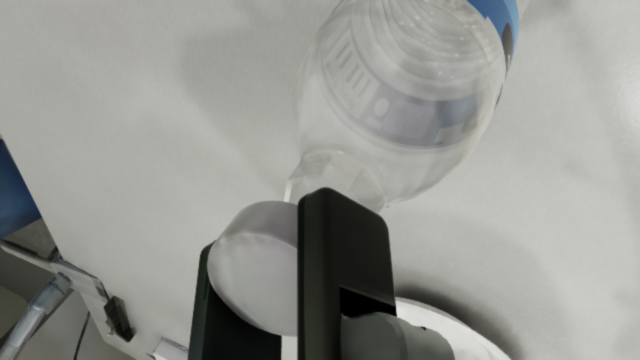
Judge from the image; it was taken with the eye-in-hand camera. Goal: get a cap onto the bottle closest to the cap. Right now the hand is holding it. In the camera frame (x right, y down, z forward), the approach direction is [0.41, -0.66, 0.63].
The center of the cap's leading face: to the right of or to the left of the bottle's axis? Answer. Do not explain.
left
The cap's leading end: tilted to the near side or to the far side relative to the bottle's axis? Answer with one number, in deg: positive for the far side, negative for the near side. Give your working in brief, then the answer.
If it were straight, the cap would be seen about 60° from end-on
It's seen about 47° from end-on
Its back end leans 60 - 47 = 13° to the near side, so its leading end points to the far side
=> 13
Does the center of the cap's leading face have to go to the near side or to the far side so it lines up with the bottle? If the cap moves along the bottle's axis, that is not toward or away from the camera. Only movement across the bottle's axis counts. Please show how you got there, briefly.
Leading end at (289, 252), bottle at (325, 210)
Gap along the axis ≈ 15.9 mm
Pushed straight on, it lands at (318, 203)
Its miss has a component of 2.6 px to the near side
Scale that way ≈ 2.38 px/mm
Offset = 2.6 / 2.38 = 1.1 mm
=> far side
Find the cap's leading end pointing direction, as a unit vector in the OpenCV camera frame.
[0.32, -0.53, 0.79]
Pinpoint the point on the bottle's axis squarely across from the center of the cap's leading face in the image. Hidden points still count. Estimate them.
(297, 259)
